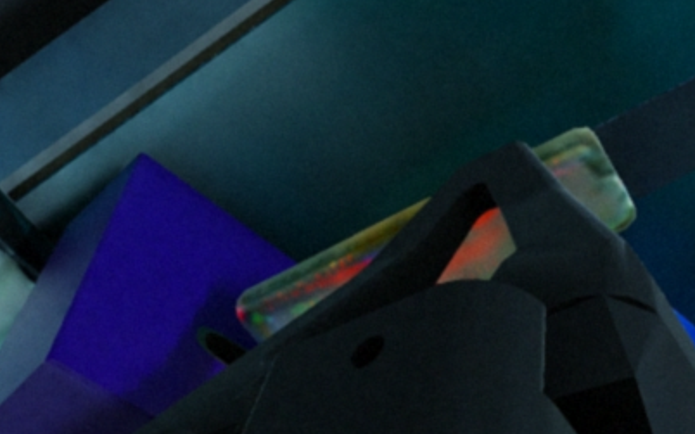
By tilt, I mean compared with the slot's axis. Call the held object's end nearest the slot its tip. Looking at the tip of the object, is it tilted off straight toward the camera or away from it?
Away
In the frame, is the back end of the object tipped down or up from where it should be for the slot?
down
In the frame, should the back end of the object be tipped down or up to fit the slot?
up
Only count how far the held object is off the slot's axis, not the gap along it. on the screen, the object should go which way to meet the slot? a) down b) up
a
